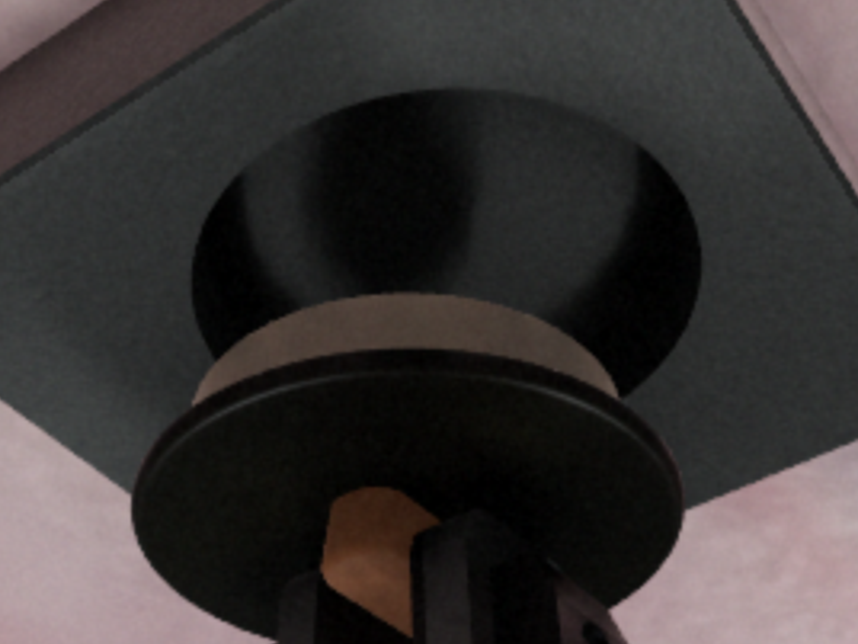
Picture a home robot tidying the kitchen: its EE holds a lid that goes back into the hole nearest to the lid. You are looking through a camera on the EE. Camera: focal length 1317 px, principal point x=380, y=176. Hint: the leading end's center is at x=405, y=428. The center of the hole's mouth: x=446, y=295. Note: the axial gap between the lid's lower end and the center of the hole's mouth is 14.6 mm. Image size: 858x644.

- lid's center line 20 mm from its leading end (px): x=408, y=590
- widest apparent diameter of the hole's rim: 510 px
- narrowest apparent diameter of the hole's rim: 367 px
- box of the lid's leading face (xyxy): [192, 289, 620, 540]
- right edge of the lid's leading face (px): x=620, y=420
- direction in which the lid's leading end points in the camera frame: [0.00, -0.70, 0.71]
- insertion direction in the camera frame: [-0.02, -0.63, 0.77]
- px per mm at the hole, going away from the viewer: 6.0
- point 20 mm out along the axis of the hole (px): x=457, y=425
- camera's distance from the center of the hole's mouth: 15.9 cm
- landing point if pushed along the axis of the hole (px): x=401, y=336
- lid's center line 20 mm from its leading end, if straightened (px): x=413, y=581
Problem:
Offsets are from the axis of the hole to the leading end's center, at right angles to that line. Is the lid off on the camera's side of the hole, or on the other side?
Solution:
the other side
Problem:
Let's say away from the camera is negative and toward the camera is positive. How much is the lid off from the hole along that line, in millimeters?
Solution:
-6.5 mm
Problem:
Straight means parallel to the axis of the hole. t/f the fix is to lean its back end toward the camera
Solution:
true
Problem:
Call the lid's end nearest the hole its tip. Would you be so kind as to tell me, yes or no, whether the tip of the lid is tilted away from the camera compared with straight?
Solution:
No
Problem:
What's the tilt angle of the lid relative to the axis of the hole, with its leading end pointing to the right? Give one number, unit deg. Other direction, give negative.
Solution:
2
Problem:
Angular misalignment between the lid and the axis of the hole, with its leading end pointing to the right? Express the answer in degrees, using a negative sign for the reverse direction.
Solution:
2
